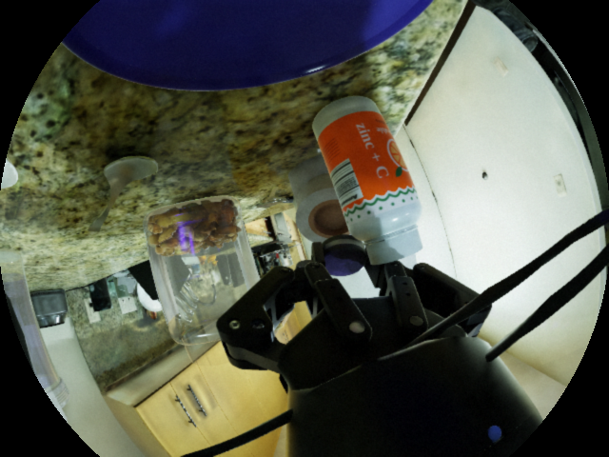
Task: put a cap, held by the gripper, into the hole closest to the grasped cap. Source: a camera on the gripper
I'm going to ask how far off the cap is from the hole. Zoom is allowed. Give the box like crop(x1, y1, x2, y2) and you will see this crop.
crop(300, 180, 400, 280)
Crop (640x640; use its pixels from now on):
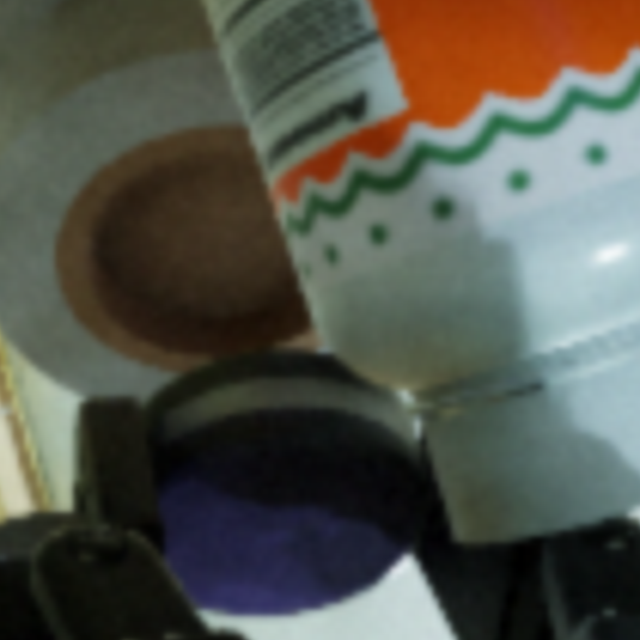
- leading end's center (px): (268, 449)
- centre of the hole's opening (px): (222, 260)
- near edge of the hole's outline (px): (208, 151)
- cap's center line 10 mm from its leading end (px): (275, 509)
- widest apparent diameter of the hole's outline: 275 px
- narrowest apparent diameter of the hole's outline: 204 px
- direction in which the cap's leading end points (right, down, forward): [0.02, -0.70, 0.71]
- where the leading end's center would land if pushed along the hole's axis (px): (250, 286)
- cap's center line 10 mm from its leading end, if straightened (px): (275, 508)
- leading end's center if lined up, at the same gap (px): (238, 423)
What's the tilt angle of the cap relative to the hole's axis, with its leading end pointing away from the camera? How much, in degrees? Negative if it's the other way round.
-1
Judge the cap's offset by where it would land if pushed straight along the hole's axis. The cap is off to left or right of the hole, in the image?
Right
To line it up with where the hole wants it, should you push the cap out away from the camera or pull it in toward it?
Pull in
